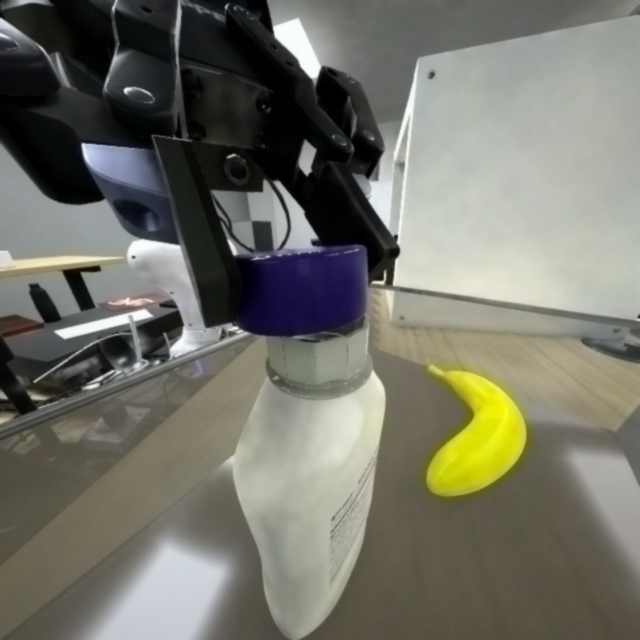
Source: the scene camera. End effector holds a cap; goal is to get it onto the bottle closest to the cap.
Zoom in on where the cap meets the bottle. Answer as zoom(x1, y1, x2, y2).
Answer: zoom(140, 180, 420, 460)
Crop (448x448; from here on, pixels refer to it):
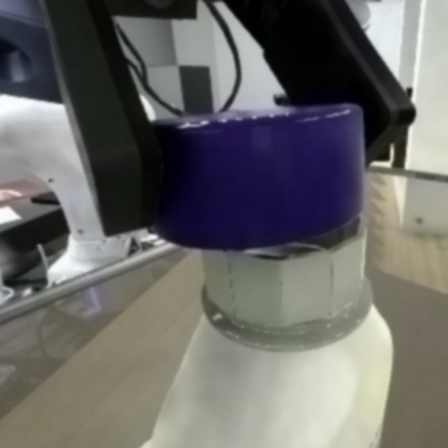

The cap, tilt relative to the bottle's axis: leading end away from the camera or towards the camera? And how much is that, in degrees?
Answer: towards, 3 degrees

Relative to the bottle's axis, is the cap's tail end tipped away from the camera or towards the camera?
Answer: away

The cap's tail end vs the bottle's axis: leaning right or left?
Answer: left

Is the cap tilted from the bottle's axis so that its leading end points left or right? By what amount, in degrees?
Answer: right, 3 degrees

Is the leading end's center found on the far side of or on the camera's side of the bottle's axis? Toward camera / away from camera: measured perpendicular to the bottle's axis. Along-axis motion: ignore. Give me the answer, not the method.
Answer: camera's side

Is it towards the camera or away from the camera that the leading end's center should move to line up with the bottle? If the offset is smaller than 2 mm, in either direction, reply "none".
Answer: away

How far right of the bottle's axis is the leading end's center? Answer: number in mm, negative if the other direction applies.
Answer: -5

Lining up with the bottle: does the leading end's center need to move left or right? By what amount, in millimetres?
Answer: right, 5 mm

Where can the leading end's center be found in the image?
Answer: [256, 207]

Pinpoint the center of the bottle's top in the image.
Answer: [283, 218]

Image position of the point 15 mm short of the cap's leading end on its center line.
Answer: [247, 128]

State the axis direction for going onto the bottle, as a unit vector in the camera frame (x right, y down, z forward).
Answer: [0.03, 0.92, 0.39]

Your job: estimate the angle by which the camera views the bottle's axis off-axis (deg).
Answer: 68 degrees

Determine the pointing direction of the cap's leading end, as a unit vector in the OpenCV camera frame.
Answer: [0.08, 0.93, 0.35]

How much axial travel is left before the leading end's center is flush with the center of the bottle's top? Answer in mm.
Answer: 5 mm

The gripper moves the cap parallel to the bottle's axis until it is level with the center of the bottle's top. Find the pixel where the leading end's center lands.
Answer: [257, 230]

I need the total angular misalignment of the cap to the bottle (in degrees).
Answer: 4 degrees
